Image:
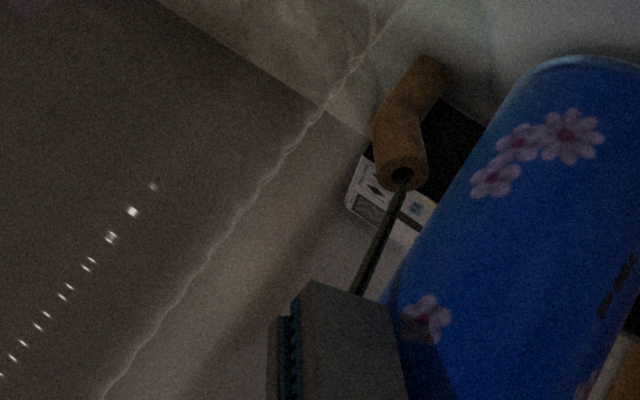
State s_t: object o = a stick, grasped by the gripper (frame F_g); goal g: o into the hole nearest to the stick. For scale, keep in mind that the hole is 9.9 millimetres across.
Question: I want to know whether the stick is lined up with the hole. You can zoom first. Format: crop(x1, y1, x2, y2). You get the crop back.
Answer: crop(360, 110, 470, 220)
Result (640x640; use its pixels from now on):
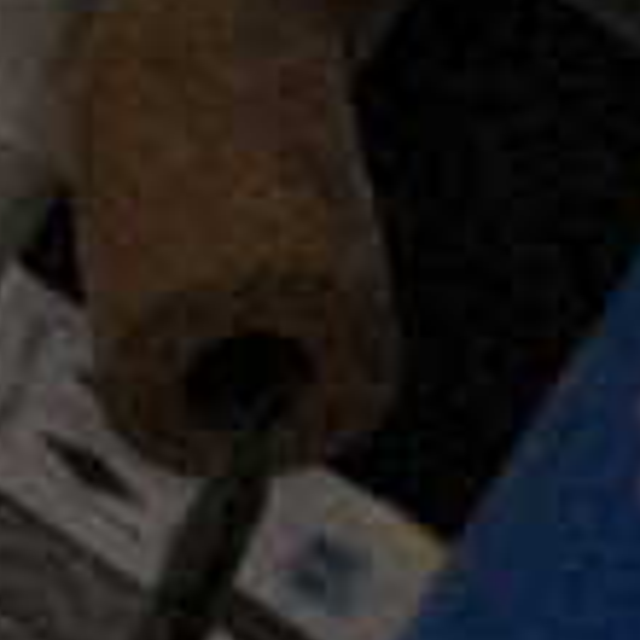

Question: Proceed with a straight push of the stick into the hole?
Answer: Not yet. Swing the stick's tail end 15 degrees to the right and 24 degrees further from the camera, pivoting on its leading end. Shift the stick 5.5 mm further from the camera. Then slide it straight in.
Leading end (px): (277, 395)
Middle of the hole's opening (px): (249, 380)
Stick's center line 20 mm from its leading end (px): (218, 527)
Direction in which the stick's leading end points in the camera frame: [0.32, -0.45, 0.84]
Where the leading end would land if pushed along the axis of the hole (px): (264, 321)
